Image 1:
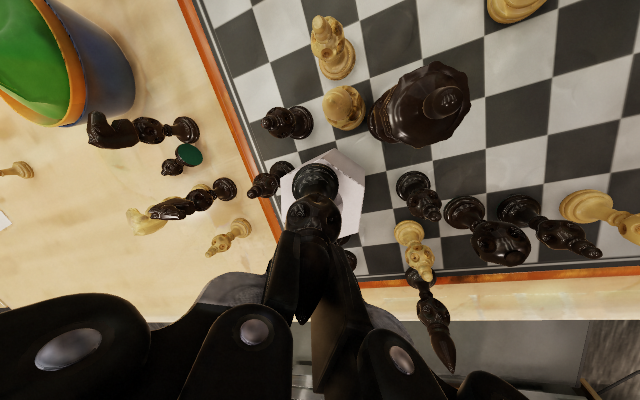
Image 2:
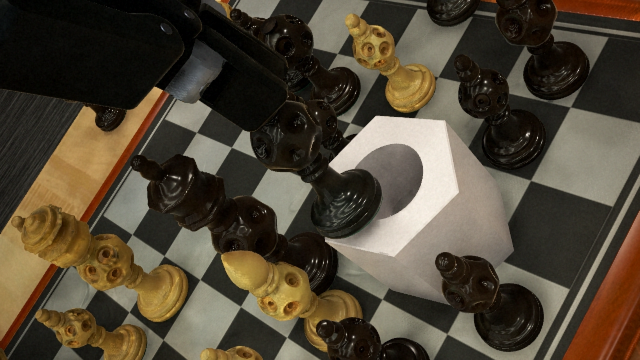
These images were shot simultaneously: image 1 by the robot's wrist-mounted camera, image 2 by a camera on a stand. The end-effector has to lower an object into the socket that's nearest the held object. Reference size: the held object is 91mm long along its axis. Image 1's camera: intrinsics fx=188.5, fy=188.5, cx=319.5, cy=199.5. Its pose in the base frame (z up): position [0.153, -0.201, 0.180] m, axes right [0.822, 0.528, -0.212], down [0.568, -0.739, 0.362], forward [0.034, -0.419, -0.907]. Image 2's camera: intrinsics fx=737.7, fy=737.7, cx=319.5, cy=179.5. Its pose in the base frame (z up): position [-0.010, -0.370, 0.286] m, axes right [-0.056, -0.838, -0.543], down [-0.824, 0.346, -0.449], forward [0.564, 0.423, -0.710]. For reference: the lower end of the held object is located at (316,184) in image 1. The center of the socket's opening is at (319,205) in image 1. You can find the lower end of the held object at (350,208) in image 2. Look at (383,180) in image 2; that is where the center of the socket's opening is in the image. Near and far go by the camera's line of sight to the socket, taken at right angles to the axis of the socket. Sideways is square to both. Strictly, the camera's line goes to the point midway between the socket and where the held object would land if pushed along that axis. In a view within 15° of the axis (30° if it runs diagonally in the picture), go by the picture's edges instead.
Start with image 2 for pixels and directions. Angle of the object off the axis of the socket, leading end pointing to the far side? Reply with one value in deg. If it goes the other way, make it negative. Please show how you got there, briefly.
Leading end at (350,208)
50 mm back along its center line: (278,129)
If it were straight, that would be at (279,150)
The difference has a component of 17.3 px to the far side
At about 1.79 px/mm, that's 17.3 / 1.79 = 9.7 mm
Its tail end leans asin(9.7 / 50) = 11° that way, so its leading end points to the near side
Answer: -11
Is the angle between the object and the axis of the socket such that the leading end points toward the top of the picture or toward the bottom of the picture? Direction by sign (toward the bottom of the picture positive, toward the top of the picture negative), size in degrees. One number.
6
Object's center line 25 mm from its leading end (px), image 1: (314,202)
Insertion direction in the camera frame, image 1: [0.21, -0.36, 0.91]
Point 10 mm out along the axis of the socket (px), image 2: (371,169)
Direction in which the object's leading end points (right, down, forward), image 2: [0.56, 0.61, 0.56]
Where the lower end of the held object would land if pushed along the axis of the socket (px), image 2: (356,213)
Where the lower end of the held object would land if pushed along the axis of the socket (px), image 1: (317,182)
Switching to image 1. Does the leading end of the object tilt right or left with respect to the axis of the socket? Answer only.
Left
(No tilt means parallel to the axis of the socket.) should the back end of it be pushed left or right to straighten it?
left
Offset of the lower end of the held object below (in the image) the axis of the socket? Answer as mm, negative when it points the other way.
-17.7
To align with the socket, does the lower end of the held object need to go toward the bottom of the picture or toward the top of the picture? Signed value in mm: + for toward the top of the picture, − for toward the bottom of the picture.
-17.7
